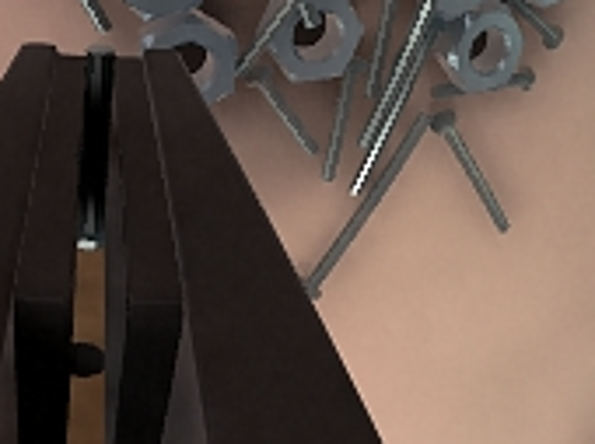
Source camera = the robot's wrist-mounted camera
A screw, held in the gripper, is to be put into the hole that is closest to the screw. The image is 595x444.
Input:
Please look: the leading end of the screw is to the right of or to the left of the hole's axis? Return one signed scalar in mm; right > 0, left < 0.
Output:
0.3
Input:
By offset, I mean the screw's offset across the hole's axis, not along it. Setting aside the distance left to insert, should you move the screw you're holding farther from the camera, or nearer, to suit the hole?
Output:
Farther
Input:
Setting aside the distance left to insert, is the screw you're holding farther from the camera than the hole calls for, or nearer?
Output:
Nearer
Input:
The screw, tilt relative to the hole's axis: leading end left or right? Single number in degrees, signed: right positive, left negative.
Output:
0
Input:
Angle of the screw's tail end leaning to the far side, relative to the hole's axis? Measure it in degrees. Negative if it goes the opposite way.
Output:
1
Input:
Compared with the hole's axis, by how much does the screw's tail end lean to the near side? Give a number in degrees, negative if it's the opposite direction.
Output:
-1
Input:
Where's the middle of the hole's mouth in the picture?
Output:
(82, 359)
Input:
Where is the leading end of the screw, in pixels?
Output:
(90, 244)
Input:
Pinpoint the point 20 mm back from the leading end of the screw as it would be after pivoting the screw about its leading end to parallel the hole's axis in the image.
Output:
(97, 90)
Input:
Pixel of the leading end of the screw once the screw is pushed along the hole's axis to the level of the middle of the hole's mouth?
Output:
(83, 369)
